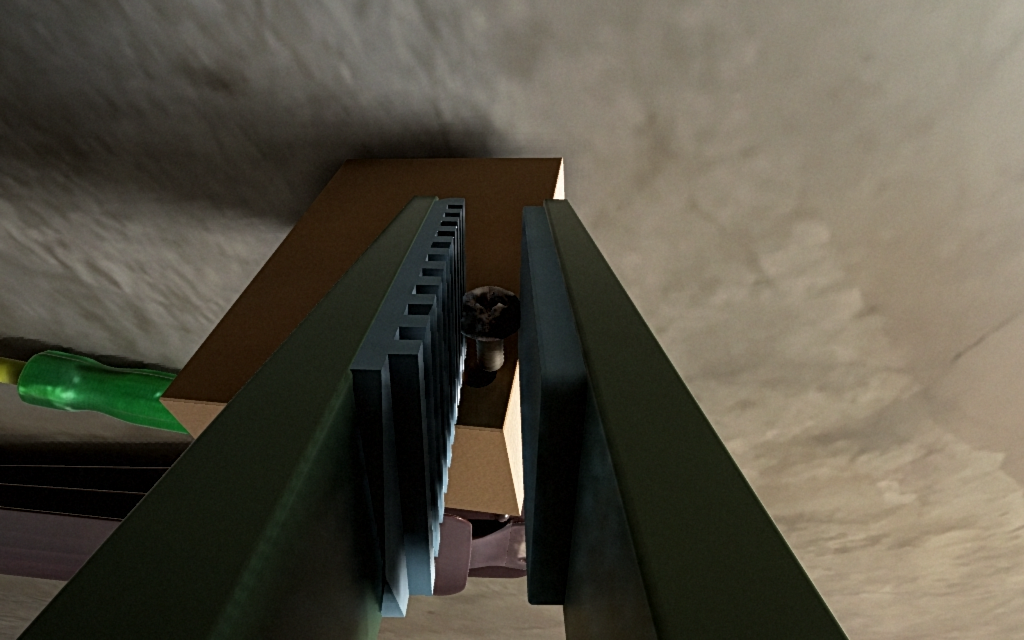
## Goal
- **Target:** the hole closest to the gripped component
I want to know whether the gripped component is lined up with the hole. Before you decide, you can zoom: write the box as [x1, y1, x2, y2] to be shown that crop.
[400, 250, 550, 400]
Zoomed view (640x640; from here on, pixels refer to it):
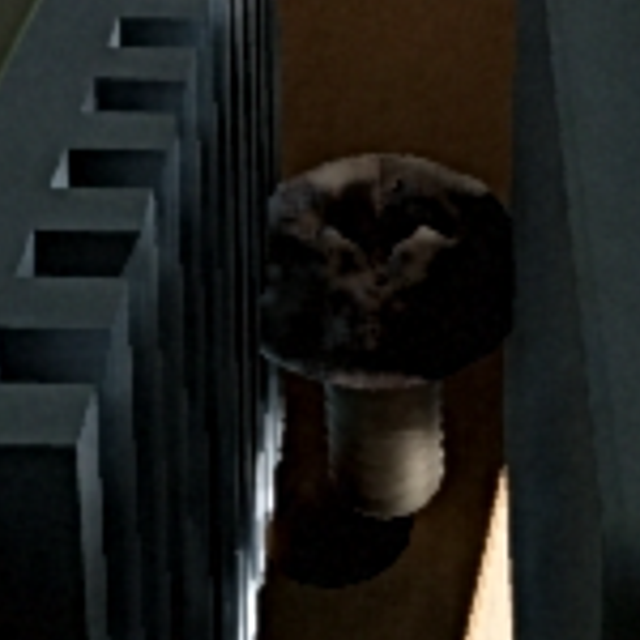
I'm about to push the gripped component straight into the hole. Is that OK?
Not yet. Tilt the gripped component's tail end 6 degrees left, pivoting on its leading end. Shift the gripped component 0.2 cm left. Then guide it straight in.
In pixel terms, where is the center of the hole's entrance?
(338, 527)
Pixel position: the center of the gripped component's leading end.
(386, 479)
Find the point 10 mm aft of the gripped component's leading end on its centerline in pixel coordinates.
(380, 290)
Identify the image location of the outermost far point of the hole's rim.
(327, 472)
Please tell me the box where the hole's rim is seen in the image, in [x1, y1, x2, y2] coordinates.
[265, 471, 412, 587]
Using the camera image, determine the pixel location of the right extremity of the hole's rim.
(412, 511)
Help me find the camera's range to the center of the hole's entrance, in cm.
8.6 cm
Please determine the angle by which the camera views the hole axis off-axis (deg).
41 degrees
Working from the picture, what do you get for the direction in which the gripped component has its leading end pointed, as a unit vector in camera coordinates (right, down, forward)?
[-0.01, 0.70, 0.71]
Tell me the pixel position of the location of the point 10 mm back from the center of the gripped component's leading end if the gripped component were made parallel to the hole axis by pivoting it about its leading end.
(349, 288)
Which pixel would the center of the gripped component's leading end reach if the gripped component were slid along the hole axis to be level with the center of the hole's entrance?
(392, 509)
